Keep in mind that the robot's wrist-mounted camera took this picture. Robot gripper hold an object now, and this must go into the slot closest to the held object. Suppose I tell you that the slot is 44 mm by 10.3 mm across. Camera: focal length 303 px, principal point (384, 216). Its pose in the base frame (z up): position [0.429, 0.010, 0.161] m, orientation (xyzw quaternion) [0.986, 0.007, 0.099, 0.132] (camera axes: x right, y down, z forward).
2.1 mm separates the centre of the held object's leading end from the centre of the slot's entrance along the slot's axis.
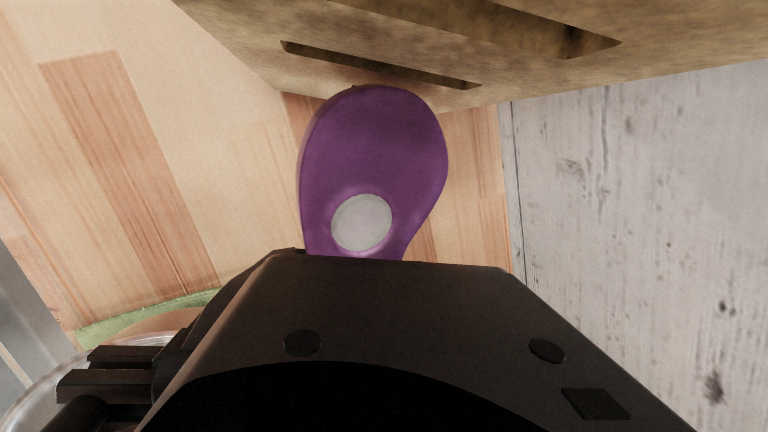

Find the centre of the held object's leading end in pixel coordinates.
(384, 84)
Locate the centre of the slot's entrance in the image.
(384, 68)
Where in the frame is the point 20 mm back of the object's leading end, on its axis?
(376, 163)
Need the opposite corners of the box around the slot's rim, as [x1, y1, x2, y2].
[278, 38, 484, 90]
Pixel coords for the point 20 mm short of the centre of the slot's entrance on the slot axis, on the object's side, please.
(371, 158)
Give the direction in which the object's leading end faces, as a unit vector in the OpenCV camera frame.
[0.10, -0.91, -0.41]
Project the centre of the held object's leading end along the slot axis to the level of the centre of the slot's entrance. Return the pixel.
(385, 75)
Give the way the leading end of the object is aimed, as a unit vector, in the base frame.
[0.03, 0.99, 0.17]
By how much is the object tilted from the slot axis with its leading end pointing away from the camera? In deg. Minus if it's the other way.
-10.5
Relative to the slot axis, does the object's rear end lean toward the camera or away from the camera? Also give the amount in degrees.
10.5° away
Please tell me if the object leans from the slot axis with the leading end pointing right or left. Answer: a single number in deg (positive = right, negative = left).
-3.2
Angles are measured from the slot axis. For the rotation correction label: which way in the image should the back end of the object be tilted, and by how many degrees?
Left, 3.2°
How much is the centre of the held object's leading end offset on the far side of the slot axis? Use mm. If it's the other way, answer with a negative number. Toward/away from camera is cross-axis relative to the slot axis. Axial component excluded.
7
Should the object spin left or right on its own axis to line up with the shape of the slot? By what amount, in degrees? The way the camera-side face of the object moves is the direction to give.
12.3° left
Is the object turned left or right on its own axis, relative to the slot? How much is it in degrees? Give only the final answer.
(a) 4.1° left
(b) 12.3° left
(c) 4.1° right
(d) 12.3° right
d
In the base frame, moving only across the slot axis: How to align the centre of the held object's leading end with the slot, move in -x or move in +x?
-x
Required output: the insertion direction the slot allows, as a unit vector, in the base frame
[0.12, 0.99, 0.00]
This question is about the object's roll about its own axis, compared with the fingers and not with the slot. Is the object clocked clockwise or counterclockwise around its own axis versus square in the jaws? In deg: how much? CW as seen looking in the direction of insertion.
17.3° clockwise
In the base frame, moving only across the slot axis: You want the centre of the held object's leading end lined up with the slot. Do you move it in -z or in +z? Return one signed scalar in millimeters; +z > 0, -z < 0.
7
